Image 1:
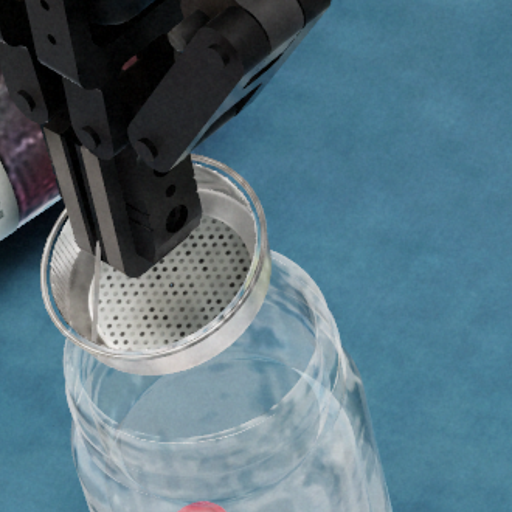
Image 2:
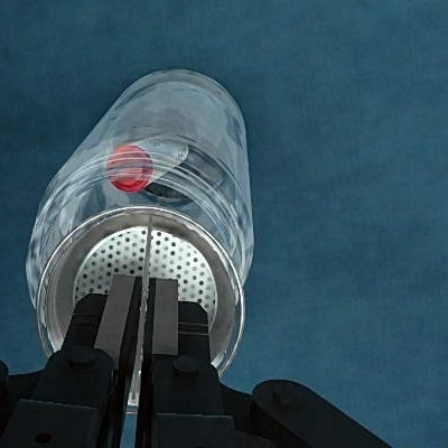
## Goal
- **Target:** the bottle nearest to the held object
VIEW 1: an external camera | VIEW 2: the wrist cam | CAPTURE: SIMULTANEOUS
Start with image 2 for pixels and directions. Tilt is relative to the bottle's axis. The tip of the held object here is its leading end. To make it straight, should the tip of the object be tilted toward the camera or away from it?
The tip should be tilted 12° toward the camera.
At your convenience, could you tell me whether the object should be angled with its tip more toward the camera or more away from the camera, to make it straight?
Toward
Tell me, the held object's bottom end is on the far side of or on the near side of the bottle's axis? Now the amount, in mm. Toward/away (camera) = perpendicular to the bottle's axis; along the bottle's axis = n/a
far side, 0.4 mm
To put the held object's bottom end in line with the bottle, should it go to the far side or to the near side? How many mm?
near side, 0.4 mm
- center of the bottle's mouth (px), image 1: [195, 340]
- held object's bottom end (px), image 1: [172, 286]
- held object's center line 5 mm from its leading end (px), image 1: [165, 274]
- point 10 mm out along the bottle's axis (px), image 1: [187, 310]
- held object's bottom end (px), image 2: [145, 299]
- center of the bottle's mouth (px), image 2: [133, 274]
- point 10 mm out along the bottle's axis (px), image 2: [129, 288]
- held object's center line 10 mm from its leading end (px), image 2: [141, 307]
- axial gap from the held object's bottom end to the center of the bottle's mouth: 13.7 mm
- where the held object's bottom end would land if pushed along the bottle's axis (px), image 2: [150, 280]
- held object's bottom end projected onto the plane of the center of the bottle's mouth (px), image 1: [183, 327]
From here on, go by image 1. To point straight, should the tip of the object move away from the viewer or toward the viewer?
toward
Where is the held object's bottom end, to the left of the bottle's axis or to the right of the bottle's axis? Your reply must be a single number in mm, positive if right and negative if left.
-1.7
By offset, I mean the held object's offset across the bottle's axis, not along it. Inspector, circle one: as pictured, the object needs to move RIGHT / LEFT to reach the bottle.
Right
